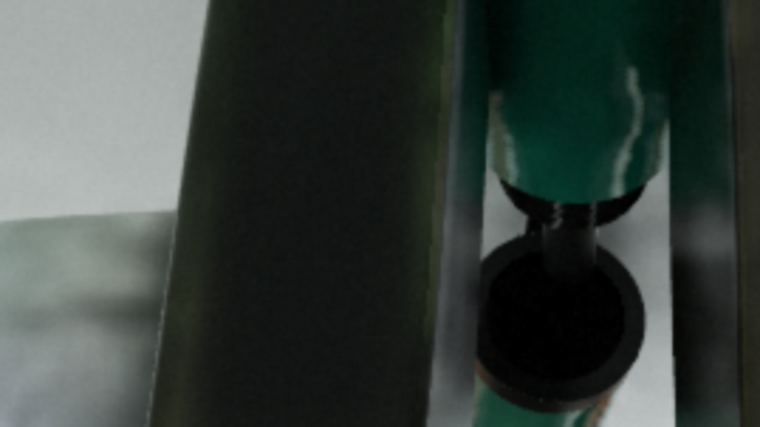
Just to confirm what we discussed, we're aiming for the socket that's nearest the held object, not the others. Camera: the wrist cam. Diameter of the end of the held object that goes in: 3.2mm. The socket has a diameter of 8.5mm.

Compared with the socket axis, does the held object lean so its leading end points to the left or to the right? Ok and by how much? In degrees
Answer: 5 degrees right
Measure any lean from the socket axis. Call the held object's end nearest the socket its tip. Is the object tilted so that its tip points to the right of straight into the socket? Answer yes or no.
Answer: yes
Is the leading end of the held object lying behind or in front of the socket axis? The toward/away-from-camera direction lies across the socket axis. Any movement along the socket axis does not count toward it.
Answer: Behind
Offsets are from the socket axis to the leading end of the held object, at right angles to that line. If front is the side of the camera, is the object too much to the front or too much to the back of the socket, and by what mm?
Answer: Too much to the back, 3.4 mm.
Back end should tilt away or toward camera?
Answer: away
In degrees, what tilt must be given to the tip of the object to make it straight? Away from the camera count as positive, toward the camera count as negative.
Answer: -7°
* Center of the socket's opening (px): (555, 314)
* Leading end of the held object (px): (569, 260)
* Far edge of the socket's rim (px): (574, 253)
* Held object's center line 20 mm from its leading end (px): (574, 122)
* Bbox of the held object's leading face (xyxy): [543, 235, 595, 284]
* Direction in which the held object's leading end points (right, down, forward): [0.03, 0.39, 0.92]
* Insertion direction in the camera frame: [-0.10, 0.47, 0.88]
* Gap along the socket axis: 0.8 mm
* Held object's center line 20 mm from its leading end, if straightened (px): (623, 93)
